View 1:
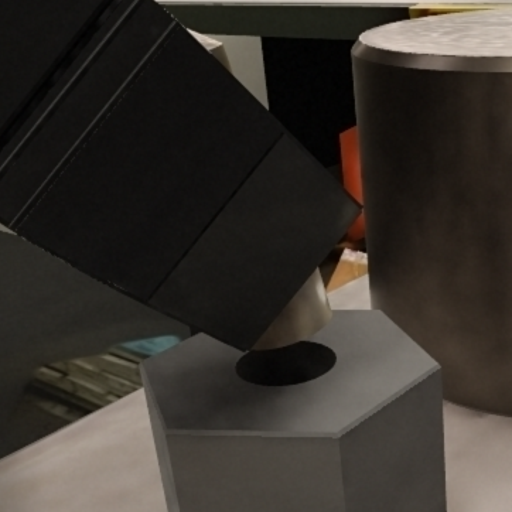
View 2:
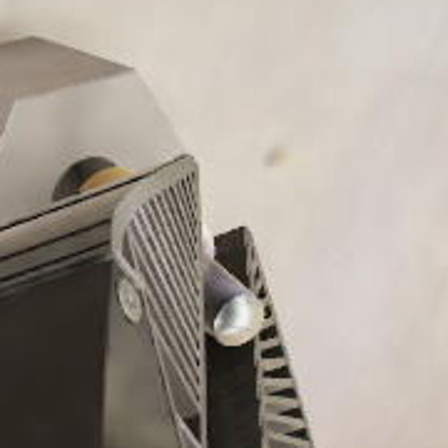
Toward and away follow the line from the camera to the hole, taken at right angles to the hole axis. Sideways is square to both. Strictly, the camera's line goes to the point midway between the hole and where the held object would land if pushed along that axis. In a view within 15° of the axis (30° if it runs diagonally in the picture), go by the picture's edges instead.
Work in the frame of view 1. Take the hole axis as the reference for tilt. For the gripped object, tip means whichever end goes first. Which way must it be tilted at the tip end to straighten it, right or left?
left
